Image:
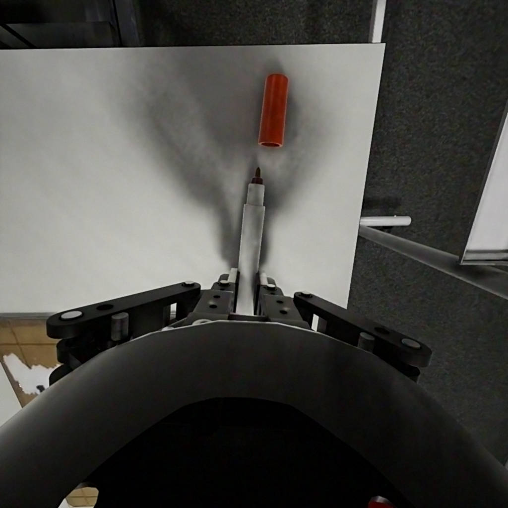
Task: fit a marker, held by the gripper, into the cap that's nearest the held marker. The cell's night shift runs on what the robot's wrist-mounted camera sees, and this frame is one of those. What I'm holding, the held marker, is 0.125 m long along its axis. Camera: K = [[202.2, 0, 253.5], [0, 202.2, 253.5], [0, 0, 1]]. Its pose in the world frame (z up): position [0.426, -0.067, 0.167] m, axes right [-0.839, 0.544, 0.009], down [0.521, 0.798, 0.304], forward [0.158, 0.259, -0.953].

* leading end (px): (258, 166)
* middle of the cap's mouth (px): (270, 144)
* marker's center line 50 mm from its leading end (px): (251, 238)
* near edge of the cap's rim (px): (270, 142)
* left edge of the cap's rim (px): (261, 143)
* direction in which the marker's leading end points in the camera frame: [0.10, -0.97, -0.21]
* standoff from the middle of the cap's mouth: 14.1 mm
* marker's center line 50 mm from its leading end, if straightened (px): (252, 237)
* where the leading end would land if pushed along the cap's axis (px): (260, 143)
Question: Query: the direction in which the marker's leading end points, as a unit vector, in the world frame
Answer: [-0.63, -0.77, -0.09]
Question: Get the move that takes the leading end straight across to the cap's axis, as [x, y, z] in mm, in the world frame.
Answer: [-5.1, 4.0, -1.5]
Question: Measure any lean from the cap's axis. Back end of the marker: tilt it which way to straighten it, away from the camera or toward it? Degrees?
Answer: Away from the camera, 5°
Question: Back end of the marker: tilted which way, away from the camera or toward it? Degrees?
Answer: Toward the camera, 5°
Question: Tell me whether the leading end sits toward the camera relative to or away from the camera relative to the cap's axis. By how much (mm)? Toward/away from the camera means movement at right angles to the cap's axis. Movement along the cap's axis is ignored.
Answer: Can't tell exactly from this view: somewhere between 8.0 mm toward and 5.0 mm away. A closer look or another angle would help.
